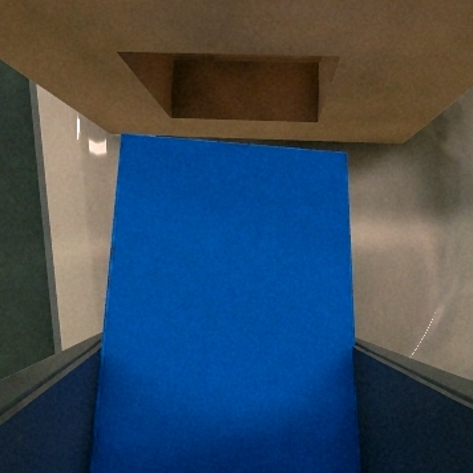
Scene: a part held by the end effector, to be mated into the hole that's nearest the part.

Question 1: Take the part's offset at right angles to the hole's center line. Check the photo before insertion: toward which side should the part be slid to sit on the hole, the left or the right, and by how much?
The right, 1.5 mm
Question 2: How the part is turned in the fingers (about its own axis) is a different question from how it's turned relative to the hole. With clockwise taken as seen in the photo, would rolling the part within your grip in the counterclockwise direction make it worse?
No
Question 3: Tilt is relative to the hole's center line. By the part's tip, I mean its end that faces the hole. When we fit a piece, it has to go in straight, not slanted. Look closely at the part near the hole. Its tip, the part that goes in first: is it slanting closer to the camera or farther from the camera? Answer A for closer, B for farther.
B
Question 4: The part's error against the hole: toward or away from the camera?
Toward
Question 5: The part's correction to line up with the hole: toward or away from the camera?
Away
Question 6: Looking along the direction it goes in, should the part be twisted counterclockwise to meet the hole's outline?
Yes.
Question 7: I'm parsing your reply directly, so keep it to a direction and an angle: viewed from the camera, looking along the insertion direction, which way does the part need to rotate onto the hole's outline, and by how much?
counterclockwise 12°
